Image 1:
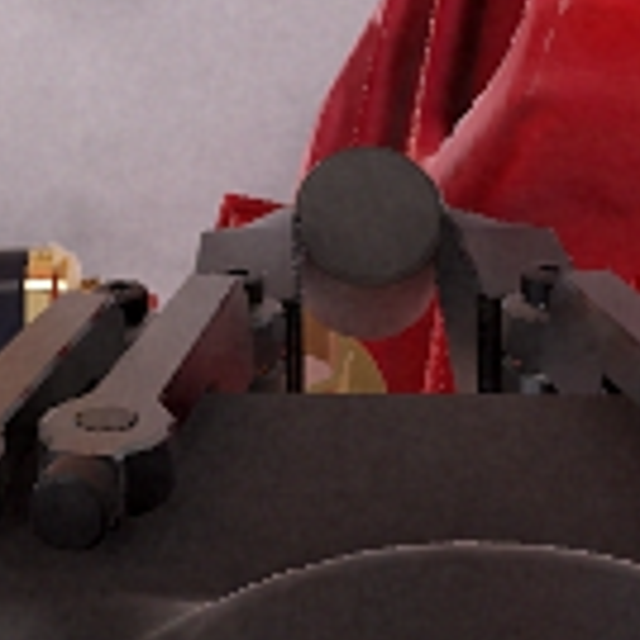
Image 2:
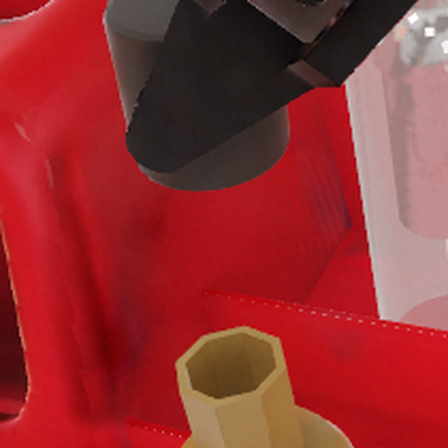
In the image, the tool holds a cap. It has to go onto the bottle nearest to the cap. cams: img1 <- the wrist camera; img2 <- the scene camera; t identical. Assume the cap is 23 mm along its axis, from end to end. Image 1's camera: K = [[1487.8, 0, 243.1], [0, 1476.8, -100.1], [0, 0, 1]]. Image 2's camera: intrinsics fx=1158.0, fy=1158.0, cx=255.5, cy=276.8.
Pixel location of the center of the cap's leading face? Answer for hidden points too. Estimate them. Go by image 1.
[364, 273]
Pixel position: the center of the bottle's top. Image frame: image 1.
[299, 348]
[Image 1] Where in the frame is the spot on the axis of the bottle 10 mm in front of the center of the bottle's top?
[300, 324]
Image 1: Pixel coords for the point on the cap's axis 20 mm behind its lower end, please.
[368, 220]
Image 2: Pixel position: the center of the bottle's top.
[230, 365]
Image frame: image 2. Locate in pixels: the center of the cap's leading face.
[212, 148]
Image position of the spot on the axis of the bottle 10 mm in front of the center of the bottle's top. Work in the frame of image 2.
[217, 315]
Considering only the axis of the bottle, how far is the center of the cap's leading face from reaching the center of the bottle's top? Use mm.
32.5 mm
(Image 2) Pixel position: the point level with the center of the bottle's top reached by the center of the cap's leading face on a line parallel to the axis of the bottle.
[254, 321]
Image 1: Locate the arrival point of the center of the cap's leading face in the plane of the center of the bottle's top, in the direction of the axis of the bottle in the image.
[357, 355]
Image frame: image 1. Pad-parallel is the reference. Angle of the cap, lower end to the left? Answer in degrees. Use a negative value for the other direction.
0
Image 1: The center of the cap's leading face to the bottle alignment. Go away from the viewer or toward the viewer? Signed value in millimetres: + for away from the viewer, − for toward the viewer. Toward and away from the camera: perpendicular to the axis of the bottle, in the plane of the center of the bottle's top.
+0.5
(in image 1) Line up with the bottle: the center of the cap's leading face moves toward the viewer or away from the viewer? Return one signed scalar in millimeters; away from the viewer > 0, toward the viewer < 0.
+0.5
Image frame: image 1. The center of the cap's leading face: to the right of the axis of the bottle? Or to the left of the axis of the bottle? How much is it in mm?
right, 9.9 mm
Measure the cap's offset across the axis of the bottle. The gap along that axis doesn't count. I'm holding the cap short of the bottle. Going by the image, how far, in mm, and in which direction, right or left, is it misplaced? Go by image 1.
9.9 mm, right
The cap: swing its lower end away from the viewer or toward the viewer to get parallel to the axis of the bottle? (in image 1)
toward
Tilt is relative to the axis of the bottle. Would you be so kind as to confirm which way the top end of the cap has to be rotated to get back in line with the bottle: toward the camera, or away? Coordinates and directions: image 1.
Away
